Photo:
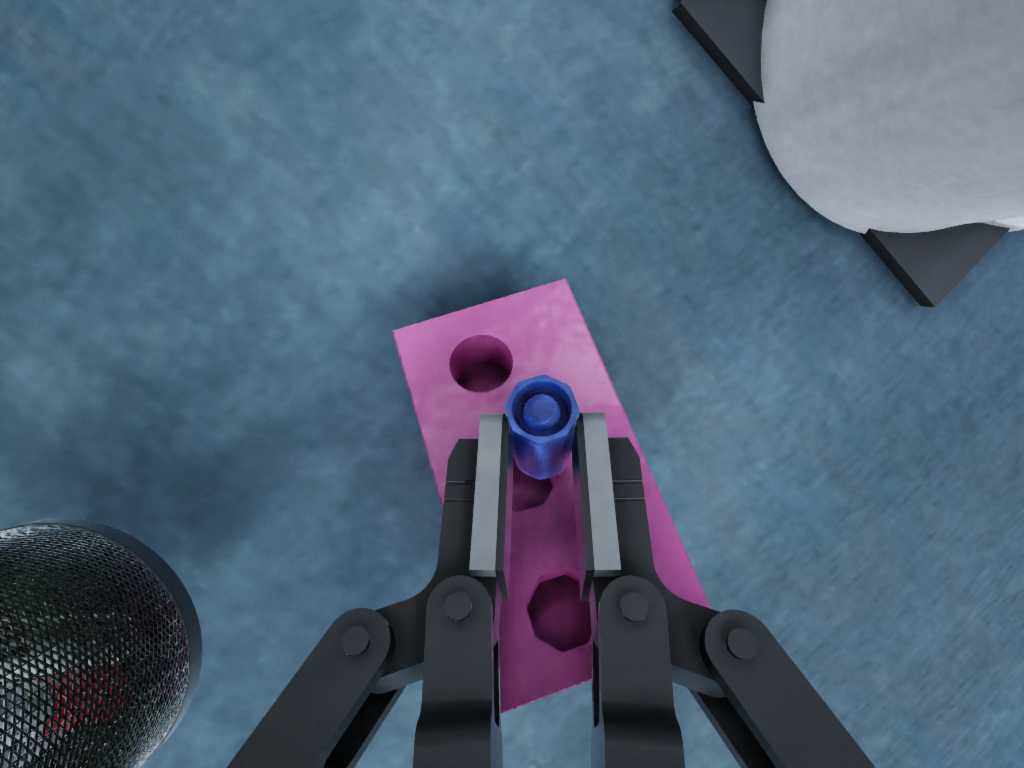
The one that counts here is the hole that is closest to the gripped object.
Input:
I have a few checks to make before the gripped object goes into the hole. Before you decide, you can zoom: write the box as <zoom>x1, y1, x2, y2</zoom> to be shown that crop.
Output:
<zoom>450, 350, 630, 530</zoom>
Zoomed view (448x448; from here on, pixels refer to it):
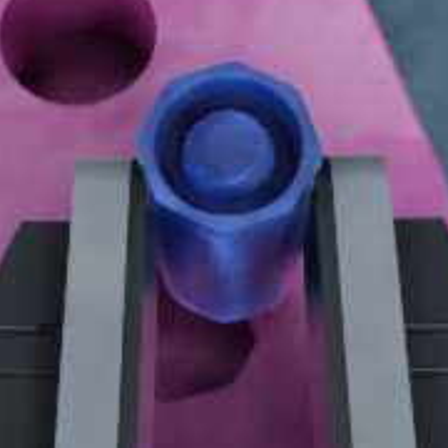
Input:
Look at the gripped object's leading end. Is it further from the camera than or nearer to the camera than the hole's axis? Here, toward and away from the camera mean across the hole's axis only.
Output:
further
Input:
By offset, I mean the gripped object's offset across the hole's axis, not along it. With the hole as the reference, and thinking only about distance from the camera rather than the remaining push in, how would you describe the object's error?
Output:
Further from the camera than the target
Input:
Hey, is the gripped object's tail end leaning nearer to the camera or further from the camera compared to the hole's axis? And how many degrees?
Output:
1 deg further
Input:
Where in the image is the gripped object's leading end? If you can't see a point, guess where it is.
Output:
[228, 252]
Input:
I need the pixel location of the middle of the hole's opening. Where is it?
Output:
[174, 311]
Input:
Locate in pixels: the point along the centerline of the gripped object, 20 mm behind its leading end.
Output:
[228, 187]
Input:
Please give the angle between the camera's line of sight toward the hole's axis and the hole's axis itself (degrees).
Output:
15
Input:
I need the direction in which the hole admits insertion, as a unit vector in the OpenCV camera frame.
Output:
[0.03, 0.40, 0.91]
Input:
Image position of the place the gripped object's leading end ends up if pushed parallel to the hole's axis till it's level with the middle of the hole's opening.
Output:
[227, 287]
